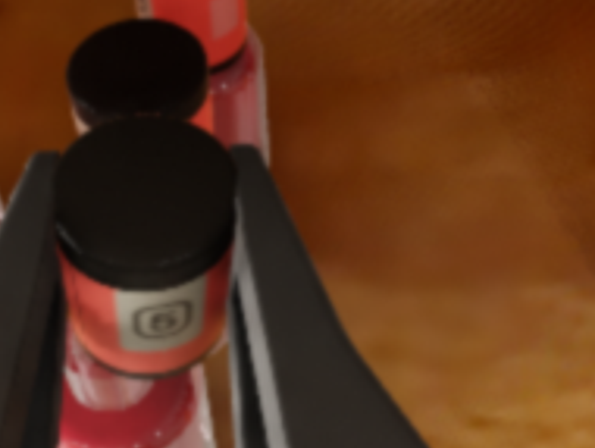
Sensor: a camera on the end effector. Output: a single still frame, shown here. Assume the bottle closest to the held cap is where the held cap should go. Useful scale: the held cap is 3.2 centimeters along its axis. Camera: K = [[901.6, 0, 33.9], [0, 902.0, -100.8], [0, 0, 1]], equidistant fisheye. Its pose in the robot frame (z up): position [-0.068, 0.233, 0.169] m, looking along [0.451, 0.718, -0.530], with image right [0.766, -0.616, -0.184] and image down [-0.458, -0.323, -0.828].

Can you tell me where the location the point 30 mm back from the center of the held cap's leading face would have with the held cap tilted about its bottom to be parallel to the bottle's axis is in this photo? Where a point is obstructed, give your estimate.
(125, 181)
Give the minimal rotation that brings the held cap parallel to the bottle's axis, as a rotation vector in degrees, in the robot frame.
[-6, -1, 0]
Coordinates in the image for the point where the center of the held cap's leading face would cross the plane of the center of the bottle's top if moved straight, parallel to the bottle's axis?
(151, 325)
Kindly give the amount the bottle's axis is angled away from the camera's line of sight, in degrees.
30°
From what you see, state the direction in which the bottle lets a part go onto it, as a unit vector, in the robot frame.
[0.00, 0.00, -1.00]
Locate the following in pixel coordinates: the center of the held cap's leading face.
(149, 311)
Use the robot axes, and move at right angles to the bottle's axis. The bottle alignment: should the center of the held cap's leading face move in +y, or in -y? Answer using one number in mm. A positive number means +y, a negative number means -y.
+3.4
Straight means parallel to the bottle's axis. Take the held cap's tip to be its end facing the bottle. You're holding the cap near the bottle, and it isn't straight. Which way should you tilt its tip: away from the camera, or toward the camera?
toward
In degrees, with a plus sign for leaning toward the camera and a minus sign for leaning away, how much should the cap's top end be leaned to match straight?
-4°
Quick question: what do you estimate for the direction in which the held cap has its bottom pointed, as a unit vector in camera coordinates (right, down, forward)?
[0.12, 0.80, 0.59]
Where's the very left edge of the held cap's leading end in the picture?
(72, 326)
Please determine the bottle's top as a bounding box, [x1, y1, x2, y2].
[56, 301, 147, 379]
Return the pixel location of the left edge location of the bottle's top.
(56, 349)
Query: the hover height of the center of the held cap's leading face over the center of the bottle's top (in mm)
4.1 mm
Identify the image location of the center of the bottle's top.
(102, 339)
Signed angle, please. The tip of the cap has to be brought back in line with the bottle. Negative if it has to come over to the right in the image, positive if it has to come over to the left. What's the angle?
-3°
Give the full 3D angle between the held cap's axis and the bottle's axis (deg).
6°
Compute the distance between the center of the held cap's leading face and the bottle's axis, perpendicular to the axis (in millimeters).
7.4 mm
